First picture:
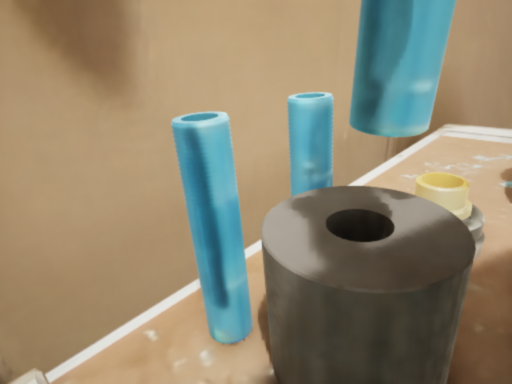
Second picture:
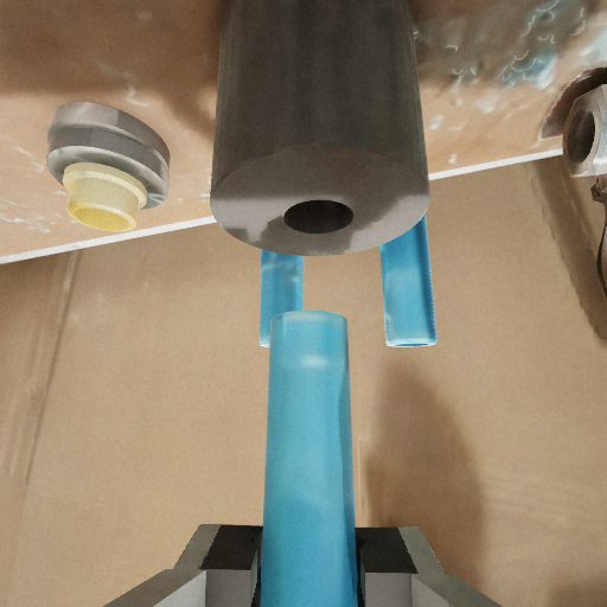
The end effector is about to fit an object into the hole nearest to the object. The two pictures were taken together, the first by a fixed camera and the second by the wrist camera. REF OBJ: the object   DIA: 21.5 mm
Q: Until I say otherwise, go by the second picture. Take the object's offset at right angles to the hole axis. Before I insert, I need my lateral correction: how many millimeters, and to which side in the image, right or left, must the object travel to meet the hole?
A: 3.2 mm, right
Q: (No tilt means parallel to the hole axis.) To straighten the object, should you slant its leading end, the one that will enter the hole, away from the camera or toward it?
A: toward
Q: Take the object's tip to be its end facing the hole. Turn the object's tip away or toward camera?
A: toward
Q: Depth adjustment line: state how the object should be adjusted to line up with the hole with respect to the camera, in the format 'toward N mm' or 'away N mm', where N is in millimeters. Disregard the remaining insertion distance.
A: away 5.8 mm
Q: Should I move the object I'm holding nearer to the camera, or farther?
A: I should move it farther.
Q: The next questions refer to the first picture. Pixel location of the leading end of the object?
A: [387, 125]
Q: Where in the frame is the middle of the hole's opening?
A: [359, 224]
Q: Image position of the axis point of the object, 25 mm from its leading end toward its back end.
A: [402, 29]
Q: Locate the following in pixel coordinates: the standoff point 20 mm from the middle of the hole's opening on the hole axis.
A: [361, 169]
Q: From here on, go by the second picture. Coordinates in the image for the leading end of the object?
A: [309, 320]
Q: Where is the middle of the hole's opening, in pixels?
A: [318, 218]
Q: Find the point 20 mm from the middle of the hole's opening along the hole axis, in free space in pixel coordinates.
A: [319, 277]
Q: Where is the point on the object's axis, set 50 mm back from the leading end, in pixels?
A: [309, 527]
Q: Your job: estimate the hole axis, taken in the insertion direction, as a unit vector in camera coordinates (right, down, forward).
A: [0.00, -0.97, 0.22]
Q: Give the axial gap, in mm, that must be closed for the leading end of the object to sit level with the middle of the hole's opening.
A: 34.3 mm
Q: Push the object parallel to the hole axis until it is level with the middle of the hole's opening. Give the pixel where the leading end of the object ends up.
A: [308, 209]
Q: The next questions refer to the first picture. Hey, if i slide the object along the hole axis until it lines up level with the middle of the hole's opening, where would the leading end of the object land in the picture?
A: [379, 228]
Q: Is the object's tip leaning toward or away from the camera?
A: It's leaning away from the camera.
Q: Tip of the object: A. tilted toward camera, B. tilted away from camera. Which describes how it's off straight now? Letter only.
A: B
